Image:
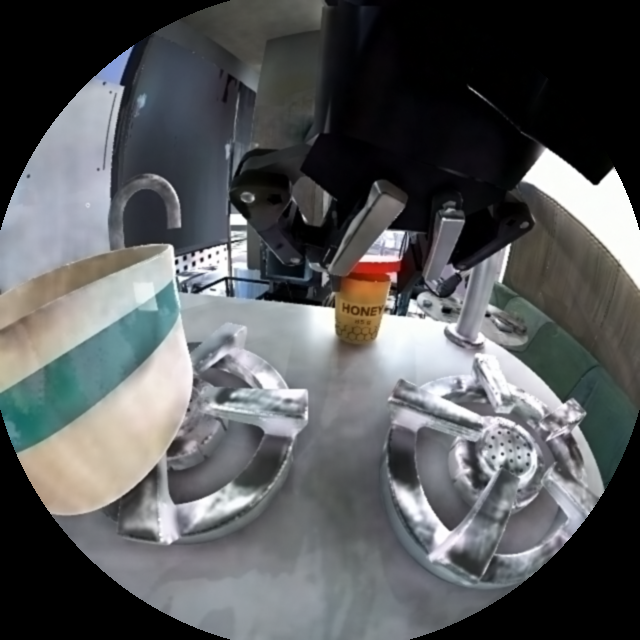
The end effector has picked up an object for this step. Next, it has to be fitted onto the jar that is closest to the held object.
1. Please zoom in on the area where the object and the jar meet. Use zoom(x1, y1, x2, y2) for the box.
zoom(300, 200, 410, 310)
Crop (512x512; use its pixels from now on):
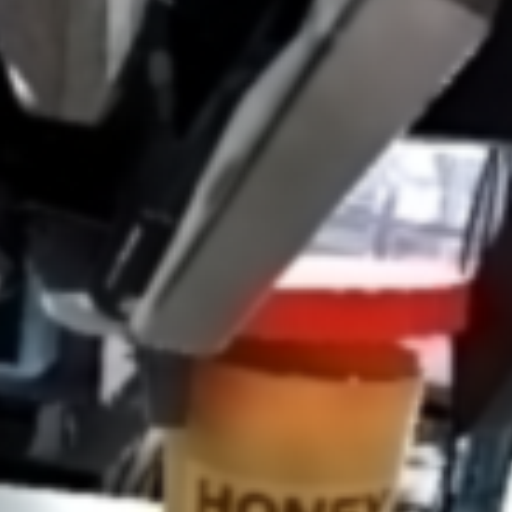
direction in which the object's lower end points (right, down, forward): [0.03, 0.93, 0.37]
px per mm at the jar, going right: 6.0
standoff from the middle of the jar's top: 0.5 cm
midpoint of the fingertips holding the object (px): (317, 381)
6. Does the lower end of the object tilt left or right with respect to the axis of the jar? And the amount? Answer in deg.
6° right
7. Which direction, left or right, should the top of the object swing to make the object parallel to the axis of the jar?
right
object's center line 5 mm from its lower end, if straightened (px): (321, 286)
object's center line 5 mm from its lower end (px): (318, 286)
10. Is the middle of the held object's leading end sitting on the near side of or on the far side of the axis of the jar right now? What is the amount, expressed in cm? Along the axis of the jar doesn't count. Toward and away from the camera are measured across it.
Can't tell exactly from this view: somewhere between 1.0 cm to the near side and 0.5 cm to the far side. I'd look again from closer, or from another side.
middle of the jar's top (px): (295, 342)
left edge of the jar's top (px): (161, 325)
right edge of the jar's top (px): (429, 360)
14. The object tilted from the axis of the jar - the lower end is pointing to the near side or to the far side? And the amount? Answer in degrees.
3° to the near side
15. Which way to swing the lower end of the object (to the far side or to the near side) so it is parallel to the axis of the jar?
far side
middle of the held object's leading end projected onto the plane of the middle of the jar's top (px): (314, 344)
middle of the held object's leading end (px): (318, 316)
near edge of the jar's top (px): (289, 376)
